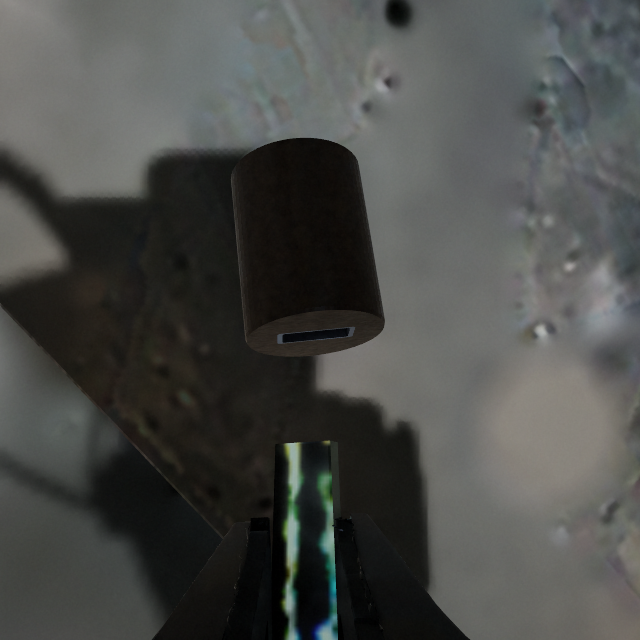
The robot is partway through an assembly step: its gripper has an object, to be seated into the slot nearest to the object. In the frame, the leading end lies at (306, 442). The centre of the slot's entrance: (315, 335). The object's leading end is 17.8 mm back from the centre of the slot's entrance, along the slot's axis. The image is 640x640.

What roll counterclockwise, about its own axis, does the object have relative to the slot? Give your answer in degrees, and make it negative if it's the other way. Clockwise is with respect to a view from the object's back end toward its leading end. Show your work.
Across its leading end, its midline runs from (279, 444) to (334, 441)
Matched to the slot, that would run from (276, 443) to (336, 442)
So it's rolled about 26° counterclockwise
Answer: 26
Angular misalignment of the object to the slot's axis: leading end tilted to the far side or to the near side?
Near side
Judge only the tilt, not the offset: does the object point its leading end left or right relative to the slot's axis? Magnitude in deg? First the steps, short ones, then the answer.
Leading end at (306, 442)
20 mm back along its center line: (307, 577)
If it were straight, that would be at (322, 577)
The difference has a component of 15.1 px left
At about 6.7 px/mm, that's 15.1 / 6.7 = 2.3 mm
Its back end leans asin(2.3 / 20) = 7° that way, so its leading end points right
Answer: Right, 7 degrees
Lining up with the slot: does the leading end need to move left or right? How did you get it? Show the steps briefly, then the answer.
Leading end at (306, 442), slot at (315, 335)
Gap along the axis ≈ 17.8 mm
Pushed straight in, it lands at (294, 337)
Its miss has a component of 21.9 px left
Scale that way ≈ 5.93 px/mm
Offset = 21.9 / 5.93 = 3.7 mm
Answer: Right
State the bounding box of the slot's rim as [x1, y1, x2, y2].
[282, 327, 350, 342]
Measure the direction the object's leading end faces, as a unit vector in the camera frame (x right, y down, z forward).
[-0.01, -0.96, 0.29]
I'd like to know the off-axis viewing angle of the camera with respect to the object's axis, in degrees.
84 degrees
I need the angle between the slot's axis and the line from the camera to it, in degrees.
72 degrees
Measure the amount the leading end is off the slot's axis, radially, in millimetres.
3.7 mm
